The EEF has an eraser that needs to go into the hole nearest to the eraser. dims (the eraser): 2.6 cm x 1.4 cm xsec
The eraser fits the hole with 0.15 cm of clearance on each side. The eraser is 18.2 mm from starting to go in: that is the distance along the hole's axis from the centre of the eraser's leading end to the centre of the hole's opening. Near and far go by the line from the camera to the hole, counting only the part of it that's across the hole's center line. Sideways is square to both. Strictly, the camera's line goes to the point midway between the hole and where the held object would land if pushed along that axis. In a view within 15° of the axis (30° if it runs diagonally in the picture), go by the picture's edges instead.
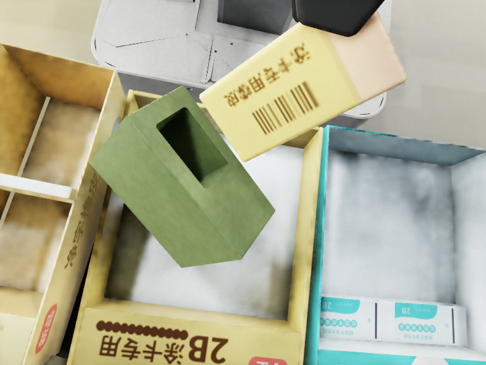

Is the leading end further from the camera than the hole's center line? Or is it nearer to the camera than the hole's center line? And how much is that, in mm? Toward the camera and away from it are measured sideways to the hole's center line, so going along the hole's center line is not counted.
Further, 2.7 mm
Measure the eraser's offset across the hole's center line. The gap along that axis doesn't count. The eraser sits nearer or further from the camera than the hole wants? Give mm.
Further, 2.7 mm.
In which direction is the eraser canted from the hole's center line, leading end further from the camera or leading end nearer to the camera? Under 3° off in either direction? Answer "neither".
Nearer
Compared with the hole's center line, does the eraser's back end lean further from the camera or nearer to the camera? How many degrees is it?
Further, 15.2°
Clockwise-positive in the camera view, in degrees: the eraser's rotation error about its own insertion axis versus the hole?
-1.8°
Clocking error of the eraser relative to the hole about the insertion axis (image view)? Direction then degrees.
CCW 1.8 deg
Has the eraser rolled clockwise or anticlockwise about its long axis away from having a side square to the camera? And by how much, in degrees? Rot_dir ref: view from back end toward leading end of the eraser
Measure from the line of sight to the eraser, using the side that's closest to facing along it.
Anticlockwise, 6.5°
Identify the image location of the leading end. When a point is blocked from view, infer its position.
(228, 124)
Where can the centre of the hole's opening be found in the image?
(195, 147)
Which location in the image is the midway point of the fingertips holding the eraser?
(320, 29)
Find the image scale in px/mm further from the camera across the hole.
2.1
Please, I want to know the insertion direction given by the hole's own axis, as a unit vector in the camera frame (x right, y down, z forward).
[-0.63, 0.27, 0.73]
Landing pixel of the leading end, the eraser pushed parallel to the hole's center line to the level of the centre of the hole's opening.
(199, 144)
